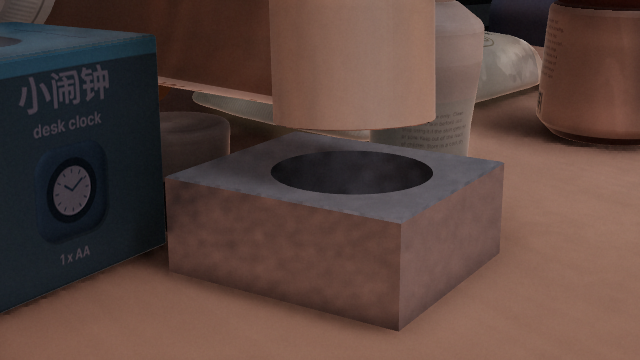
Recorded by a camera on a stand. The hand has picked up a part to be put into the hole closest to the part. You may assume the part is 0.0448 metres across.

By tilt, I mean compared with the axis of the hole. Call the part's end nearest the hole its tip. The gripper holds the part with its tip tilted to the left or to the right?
The tip is tilted to the right.
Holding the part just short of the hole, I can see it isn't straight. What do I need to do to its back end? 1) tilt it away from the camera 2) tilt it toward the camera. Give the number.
2
